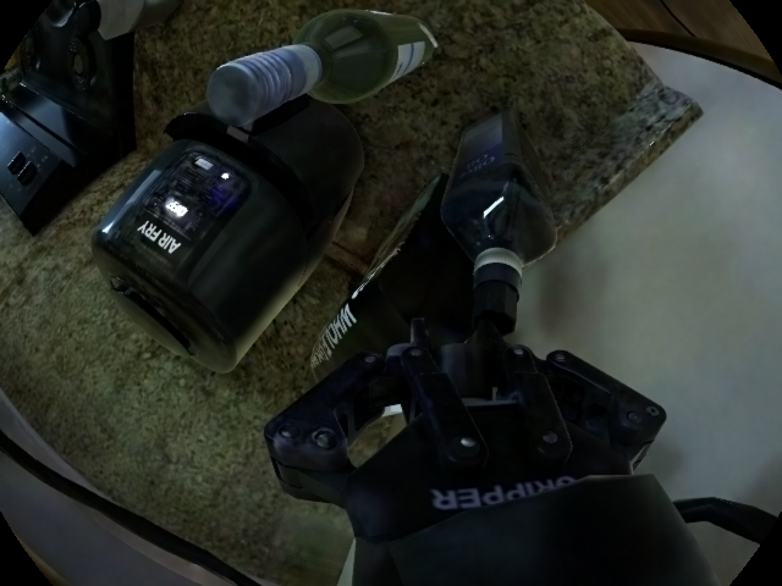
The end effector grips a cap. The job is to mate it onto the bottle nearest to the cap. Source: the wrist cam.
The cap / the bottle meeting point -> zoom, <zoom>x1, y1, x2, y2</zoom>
<zoom>390, 250, 570, 430</zoom>
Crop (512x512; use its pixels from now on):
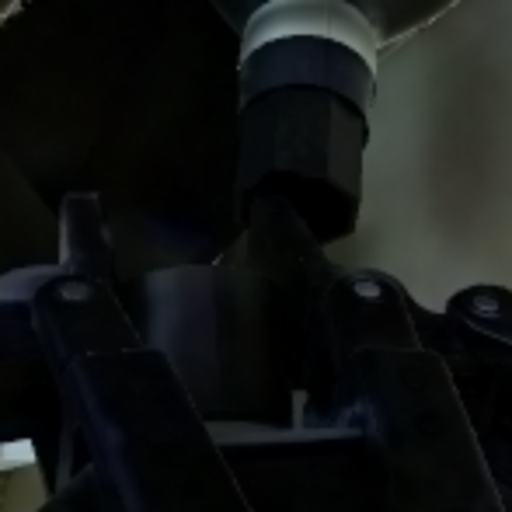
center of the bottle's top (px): (295, 211)
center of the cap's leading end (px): (191, 304)
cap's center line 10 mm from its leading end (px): (194, 357)
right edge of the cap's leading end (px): (281, 298)
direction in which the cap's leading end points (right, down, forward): [0.04, -0.81, 0.59]
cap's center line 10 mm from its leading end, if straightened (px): (181, 354)
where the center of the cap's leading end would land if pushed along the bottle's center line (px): (212, 184)
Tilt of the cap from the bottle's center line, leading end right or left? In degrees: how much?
13 deg left
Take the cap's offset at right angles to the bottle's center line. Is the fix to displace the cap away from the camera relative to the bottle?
Yes
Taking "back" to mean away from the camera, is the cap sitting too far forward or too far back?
too far forward
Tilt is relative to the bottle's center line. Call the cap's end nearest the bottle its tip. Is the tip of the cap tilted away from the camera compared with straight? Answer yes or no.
no
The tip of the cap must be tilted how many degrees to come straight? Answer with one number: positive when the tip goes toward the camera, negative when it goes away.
-7°
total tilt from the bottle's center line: 14 deg
